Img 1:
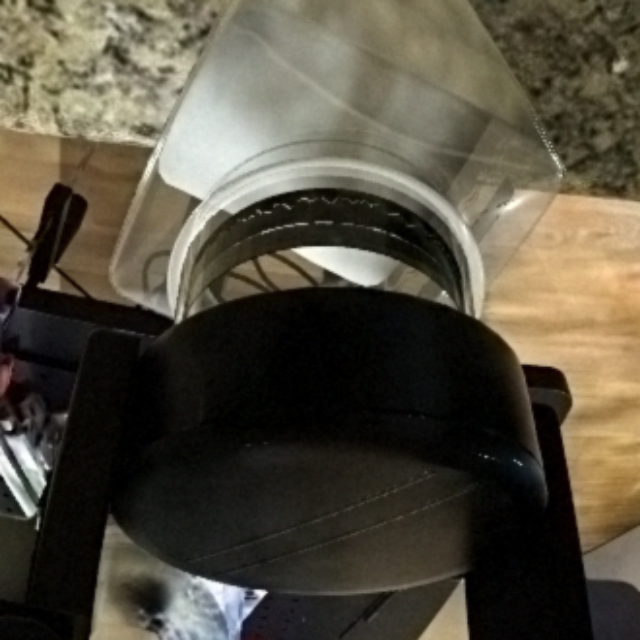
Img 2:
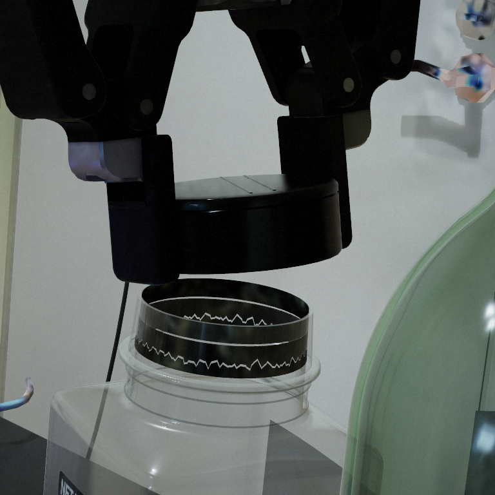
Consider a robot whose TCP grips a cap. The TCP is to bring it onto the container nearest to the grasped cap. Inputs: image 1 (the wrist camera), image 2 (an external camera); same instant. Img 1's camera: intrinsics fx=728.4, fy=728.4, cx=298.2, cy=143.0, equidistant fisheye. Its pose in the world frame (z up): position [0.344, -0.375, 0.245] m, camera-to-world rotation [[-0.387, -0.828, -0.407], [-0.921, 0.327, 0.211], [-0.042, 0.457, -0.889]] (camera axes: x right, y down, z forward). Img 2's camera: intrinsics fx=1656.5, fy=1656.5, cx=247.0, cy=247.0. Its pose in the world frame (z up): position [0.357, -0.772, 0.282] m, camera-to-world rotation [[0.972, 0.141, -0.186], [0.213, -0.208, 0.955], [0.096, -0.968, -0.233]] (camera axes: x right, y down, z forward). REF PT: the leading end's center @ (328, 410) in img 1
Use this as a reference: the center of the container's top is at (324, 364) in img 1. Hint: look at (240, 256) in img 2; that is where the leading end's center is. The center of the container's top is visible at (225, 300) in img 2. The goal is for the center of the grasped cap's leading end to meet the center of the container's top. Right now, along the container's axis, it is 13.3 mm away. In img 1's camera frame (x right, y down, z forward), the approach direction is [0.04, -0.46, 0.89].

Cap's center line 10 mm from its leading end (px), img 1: (328, 473)
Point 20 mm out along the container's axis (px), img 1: (322, 464)
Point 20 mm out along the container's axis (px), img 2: (232, 229)
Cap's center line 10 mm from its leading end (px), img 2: (238, 220)
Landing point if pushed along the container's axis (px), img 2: (236, 304)
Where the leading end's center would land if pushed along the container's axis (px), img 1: (329, 346)
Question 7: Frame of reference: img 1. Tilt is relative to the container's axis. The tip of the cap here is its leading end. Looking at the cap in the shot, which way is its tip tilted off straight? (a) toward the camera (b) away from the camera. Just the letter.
a
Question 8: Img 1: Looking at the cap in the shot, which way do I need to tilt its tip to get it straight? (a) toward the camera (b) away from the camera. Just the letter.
b
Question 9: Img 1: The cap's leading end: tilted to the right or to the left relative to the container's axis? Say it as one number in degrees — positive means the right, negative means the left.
-1.1
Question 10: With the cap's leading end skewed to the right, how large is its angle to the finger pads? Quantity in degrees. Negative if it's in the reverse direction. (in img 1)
-0.1
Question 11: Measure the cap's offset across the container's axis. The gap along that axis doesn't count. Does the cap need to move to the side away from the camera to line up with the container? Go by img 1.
Yes
